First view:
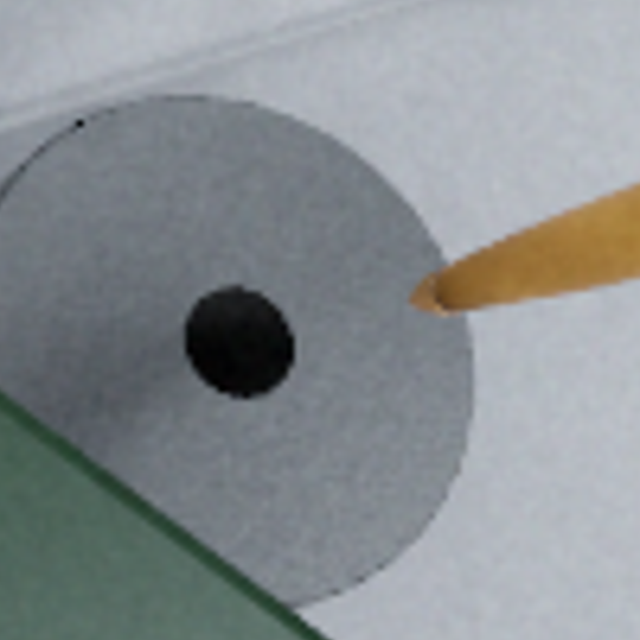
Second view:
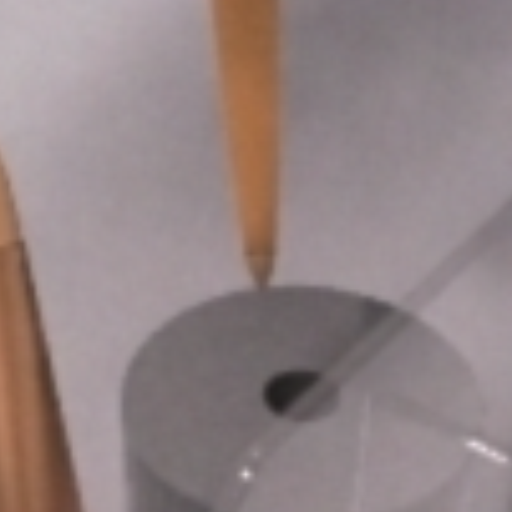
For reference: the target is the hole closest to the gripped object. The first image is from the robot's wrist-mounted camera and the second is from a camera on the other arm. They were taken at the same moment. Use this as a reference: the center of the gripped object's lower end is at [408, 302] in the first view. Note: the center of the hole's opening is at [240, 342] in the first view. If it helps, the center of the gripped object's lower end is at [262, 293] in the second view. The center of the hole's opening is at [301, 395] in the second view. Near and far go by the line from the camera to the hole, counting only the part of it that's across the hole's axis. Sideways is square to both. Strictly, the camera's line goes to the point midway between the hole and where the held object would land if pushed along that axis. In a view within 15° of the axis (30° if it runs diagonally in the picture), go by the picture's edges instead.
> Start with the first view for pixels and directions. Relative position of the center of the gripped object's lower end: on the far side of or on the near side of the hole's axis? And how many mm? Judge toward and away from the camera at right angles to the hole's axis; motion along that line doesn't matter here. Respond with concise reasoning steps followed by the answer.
The first view: leading end at [408, 302], hole at [240, 342]
The second view: leading end at [262, 293], hole at [301, 395]
Let g be the gap along the axis, d the offset away from the first view's camera, and s the offset downward in the first view
s ≈ 4.5 mm
In the first view it looks 12.7 mm out along the axis: 0.53 g + 0.85 d - 0.02 s = 12.7
In the second view it looks 12.0 mm out along the axis: 0.75 g - 0.61 d + 0.26 s = 12.0
Solving: g = 17.7 mm, d = 4.0 mm
Answer: 4.0 mm to the far side
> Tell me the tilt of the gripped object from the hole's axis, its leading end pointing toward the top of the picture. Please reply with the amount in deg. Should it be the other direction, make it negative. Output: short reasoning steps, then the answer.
Leading end at [408, 302]
30 mm back along its center line: [626, 236]
If it were straight, that would be at [614, 179]
The difference has a component of 53.7 px toward the bottom of the picture
At about 13.18 px/mm, that's 53.7 / 13.18 = 4.1 mm
Its back end leans asin(4.1 / 30) = 8° that way, so its leading end points toward the top of the picture
Answer: 8
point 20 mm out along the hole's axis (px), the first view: [358, 268]
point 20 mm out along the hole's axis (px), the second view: [311, 271]
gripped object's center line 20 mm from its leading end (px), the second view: [253, 141]
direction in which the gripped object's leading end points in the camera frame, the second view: [0.09, 0.75, 0.65]
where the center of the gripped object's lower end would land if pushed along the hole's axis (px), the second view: [256, 401]
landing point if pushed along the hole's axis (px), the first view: [303, 364]
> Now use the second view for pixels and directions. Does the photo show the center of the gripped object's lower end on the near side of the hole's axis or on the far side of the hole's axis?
near side
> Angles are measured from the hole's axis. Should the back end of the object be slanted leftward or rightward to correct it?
It should be slanted rightward.
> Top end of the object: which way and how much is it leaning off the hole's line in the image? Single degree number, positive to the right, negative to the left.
-6°
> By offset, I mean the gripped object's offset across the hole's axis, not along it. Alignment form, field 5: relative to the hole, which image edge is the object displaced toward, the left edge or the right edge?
Left edge
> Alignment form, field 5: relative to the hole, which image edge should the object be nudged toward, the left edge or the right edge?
Right edge
